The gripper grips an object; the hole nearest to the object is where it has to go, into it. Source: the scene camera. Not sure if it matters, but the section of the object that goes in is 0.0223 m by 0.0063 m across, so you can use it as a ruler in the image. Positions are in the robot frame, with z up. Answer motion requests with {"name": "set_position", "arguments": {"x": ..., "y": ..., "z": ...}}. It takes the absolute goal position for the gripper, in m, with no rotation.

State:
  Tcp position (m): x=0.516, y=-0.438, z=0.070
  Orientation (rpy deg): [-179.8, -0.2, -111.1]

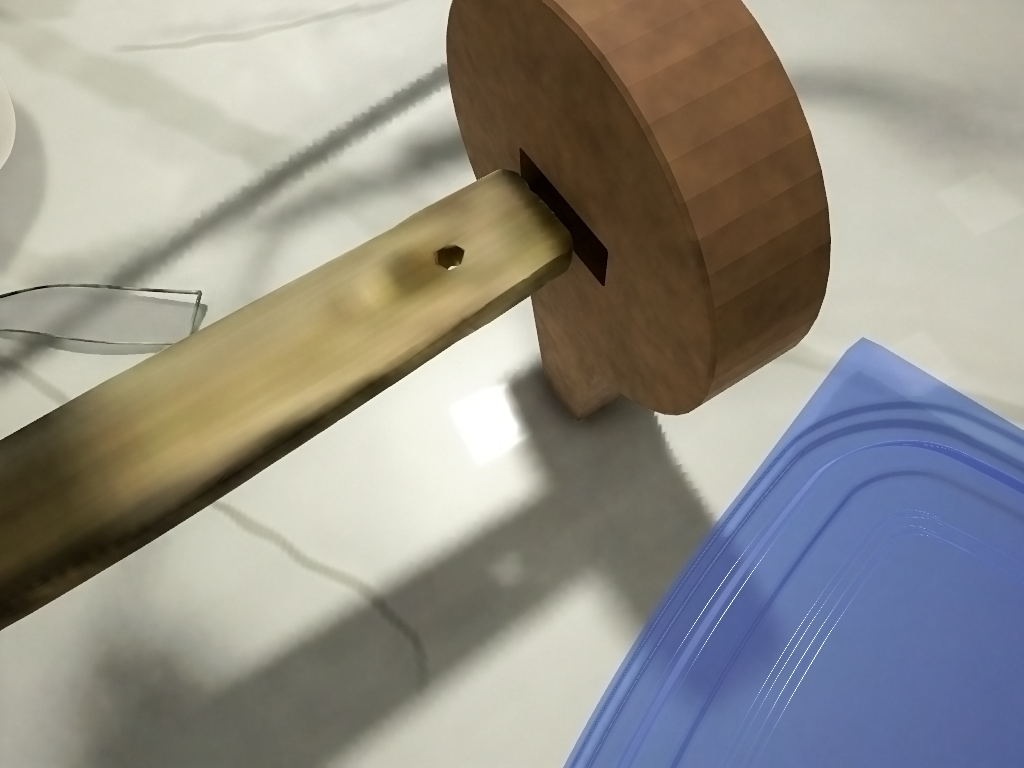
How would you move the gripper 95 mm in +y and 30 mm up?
{"name": "set_position", "arguments": {"x": 0.516, "y": -0.343, "z": 0.100}}

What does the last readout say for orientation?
[-179.8, -0.2, -111.1]
